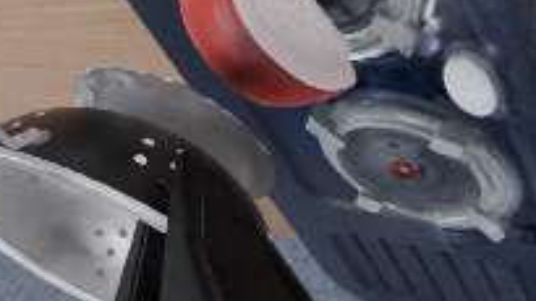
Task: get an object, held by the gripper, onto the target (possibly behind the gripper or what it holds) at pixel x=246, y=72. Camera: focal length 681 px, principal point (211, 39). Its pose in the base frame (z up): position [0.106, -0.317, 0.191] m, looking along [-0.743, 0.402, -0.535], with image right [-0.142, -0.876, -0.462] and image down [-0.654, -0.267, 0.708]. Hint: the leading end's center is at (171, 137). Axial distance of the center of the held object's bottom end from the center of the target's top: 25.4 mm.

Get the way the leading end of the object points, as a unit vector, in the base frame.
[0.02, 0.07, -1.00]
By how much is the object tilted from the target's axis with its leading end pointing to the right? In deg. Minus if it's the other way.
-4.3
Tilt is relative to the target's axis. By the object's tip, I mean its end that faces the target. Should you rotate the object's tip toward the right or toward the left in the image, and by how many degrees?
Toward the right, 4.3°
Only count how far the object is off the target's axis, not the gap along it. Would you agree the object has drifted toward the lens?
No
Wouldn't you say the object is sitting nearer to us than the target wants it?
No
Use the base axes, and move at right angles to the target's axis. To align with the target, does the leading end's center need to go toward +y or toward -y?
-y
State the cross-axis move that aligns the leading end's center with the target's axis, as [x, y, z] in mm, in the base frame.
[3.3, -10.5, 0.0]
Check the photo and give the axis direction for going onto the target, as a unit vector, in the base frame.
[0.00, 0.00, -1.00]
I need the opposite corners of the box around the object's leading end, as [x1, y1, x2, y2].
[73, 65, 276, 198]
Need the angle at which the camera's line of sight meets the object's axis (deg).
65.4 degrees
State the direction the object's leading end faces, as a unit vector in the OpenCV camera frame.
[0.39, -0.74, 0.55]
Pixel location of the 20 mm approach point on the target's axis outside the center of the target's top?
(213, 127)
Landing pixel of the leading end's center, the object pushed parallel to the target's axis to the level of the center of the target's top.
(214, 68)
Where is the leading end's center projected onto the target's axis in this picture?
(203, 143)
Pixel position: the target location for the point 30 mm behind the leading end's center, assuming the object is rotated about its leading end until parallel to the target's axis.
(112, 232)
